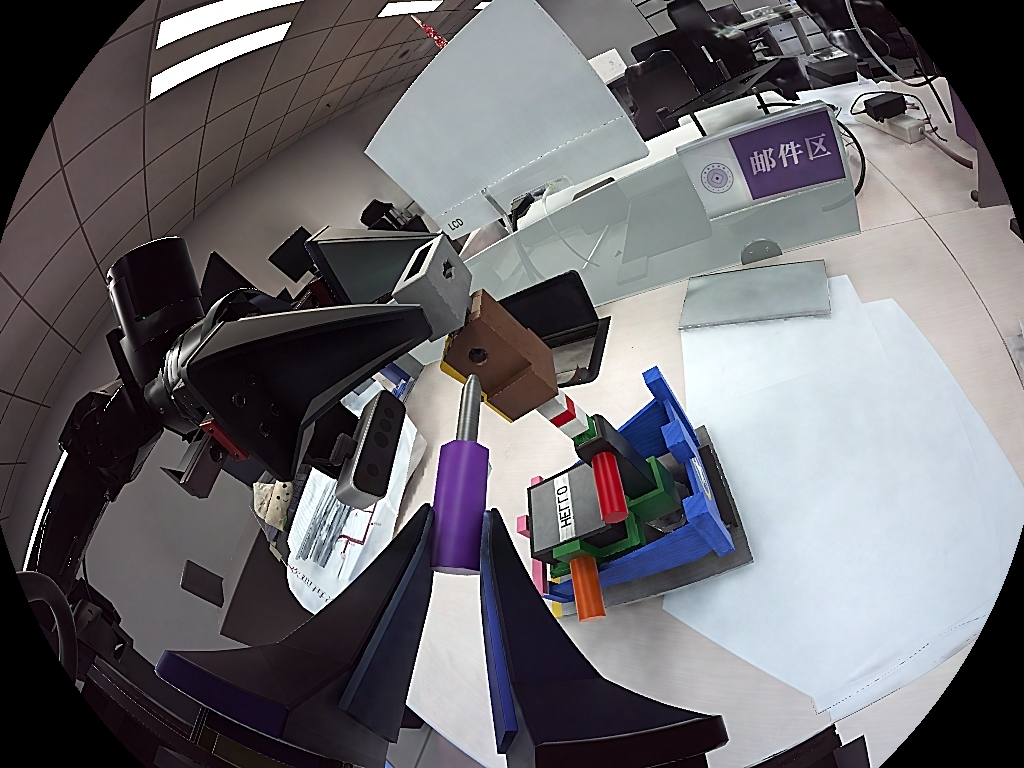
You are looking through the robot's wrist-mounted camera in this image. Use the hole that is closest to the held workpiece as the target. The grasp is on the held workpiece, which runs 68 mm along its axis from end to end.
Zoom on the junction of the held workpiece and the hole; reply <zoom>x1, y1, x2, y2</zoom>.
<zoom>370, 280, 550, 460</zoom>
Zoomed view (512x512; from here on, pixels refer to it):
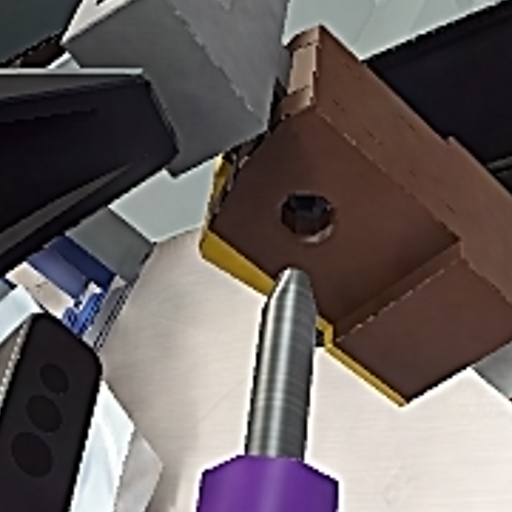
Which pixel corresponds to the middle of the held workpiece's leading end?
(294, 276)
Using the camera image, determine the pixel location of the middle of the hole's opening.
(305, 217)
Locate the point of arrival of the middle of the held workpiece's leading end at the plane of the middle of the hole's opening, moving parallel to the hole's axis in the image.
(302, 192)
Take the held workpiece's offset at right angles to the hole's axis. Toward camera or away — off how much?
4.5 mm toward the camera.
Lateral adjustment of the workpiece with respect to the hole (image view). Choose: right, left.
Right
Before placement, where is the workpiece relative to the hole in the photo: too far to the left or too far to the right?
It's too far to the left.
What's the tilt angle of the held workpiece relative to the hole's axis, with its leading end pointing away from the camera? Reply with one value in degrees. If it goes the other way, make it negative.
-10
